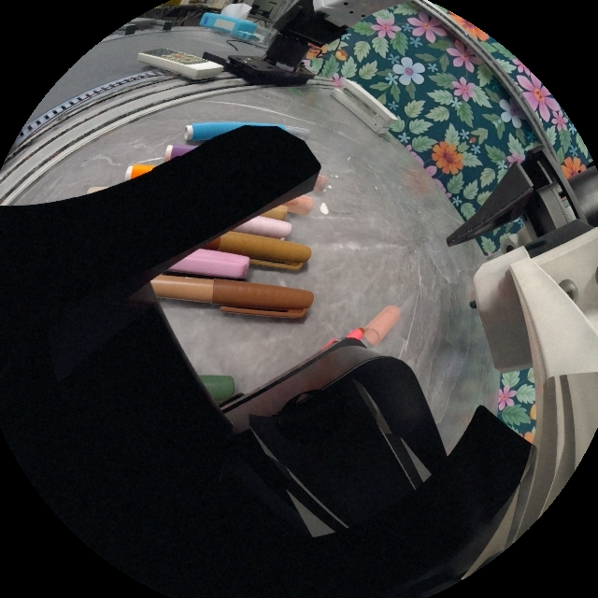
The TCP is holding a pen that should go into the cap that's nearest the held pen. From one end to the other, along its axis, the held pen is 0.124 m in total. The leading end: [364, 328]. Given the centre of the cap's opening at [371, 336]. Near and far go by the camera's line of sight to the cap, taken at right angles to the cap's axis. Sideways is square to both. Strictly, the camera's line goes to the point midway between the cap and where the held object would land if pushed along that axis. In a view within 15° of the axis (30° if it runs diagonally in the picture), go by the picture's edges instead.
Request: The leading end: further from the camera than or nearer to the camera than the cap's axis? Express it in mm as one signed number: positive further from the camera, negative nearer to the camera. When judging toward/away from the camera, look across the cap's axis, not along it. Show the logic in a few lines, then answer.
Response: Leading end at [364, 328], cap at [371, 336]
Gap along the axis ≈ 6.1 mm
Pushed straight in, it lands at [368, 324]
Its miss has a component of 6.2 px nearer to the camera
Scale that way ≈ 0.98 px/mm
Offset = 6.2 / 0.98 = 6.3 mm
Answer: -6.3

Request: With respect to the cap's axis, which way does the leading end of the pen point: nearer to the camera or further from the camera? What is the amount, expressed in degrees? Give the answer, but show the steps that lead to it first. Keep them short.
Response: Leading end at [364, 328]
10 mm back along its center line: [356, 336]
If it were straight, that would be at [355, 336]
The difference has a component of 0.7 px nearer to the camera
At about 0.99 px/mm, that's 0.7 / 0.99 = 0.7 mm
Its tail end leans asin(0.7 / 10) = 4° that way, so its leading end points further from the camera
Answer: 4° further

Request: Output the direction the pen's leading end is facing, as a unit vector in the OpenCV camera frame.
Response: [0.68, -0.39, 0.62]
